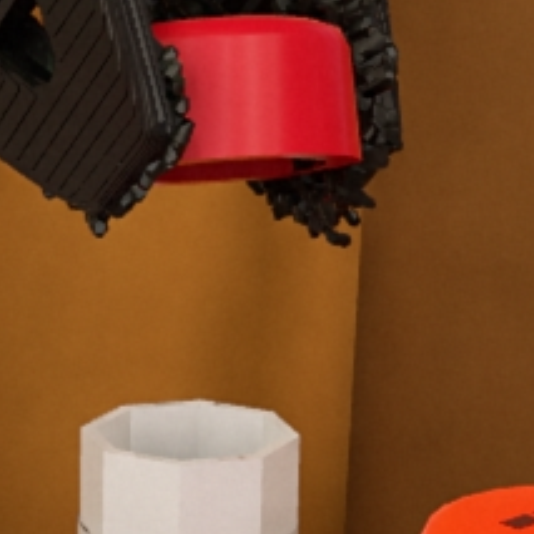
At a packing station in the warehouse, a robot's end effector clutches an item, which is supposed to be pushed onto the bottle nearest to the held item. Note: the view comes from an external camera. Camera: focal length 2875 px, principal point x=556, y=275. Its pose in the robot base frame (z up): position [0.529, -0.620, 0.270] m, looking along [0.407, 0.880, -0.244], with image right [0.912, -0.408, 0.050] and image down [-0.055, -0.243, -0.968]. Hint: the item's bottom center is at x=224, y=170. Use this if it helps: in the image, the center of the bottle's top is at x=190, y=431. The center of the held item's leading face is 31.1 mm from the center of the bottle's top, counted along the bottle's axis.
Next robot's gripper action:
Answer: Swing the item's back end 6° to the right and 18° toward the viewer, pivoting on its bottom. Move the item 3.1 mm to the left and 5.5 mm away from the viewer. Then guide it straight on.
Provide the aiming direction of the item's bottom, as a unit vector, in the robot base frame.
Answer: [0.00, -0.32, -0.95]
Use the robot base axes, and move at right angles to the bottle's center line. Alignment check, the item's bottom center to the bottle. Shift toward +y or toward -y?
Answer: +y
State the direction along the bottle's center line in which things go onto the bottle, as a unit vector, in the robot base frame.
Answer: [0.00, 0.00, -1.00]
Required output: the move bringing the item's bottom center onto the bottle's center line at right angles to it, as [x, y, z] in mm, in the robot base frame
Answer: [-1.2, 6.2, 0.0]
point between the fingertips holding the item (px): x=258, y=187
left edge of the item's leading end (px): x=86, y=180
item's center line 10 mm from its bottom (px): x=217, y=78
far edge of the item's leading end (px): x=228, y=182
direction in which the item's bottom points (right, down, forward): [0.08, 1.00, -0.05]
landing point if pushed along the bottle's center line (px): x=218, y=447
